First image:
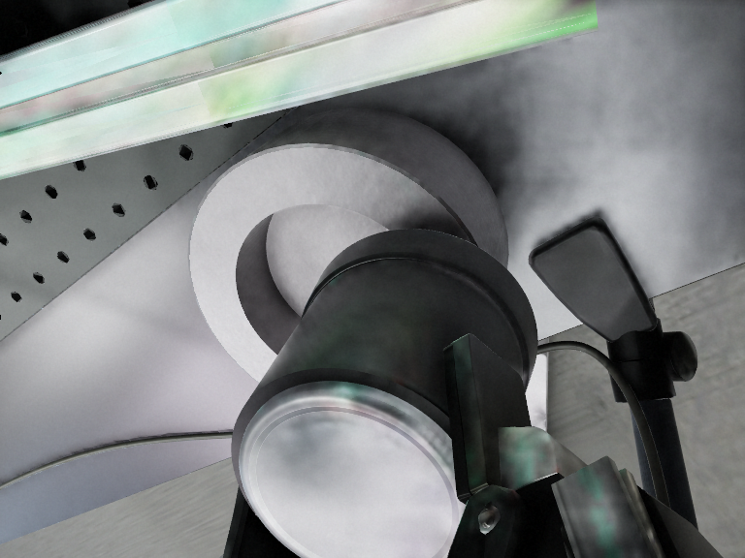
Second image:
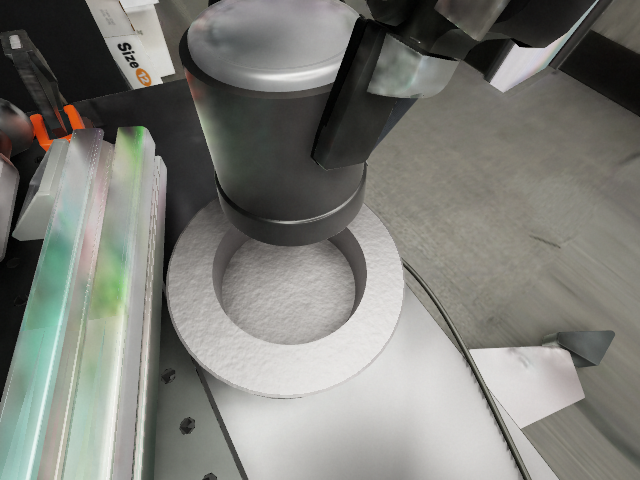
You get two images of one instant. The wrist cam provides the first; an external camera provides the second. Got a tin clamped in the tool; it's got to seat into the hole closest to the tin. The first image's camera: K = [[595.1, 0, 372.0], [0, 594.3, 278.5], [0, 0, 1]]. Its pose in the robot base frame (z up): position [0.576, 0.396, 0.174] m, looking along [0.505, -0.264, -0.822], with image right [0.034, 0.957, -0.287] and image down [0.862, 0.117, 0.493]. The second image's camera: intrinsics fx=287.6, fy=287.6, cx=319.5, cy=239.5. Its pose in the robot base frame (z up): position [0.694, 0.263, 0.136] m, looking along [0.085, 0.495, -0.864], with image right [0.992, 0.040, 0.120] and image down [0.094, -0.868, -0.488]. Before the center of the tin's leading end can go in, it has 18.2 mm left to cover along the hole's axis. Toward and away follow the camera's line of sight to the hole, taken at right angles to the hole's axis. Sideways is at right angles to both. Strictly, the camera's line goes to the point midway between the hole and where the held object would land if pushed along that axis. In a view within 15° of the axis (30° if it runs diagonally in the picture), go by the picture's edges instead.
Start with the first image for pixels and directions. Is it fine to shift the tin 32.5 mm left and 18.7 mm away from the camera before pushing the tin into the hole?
Not yet. Tilt the tin's rear end 6° away from the camera, pivoting on its leading end. Then make that move, and slide it straight in.
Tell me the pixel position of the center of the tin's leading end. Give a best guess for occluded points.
(419, 336)
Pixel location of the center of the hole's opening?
(331, 301)
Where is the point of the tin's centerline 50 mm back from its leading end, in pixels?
(379, 433)
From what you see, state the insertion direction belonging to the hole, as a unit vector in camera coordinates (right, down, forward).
[0.29, -0.49, 0.82]
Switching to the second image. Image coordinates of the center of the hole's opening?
(292, 264)
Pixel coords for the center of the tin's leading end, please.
(292, 184)
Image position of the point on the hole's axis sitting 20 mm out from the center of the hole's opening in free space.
(293, 246)
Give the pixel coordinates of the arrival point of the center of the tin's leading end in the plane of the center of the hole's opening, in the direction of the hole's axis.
(291, 205)
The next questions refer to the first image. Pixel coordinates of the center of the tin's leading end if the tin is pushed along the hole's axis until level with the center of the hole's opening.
(430, 306)
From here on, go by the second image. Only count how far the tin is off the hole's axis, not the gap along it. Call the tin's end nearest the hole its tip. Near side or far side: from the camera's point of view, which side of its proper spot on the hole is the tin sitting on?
Far side
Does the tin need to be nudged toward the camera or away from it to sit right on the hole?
Toward it
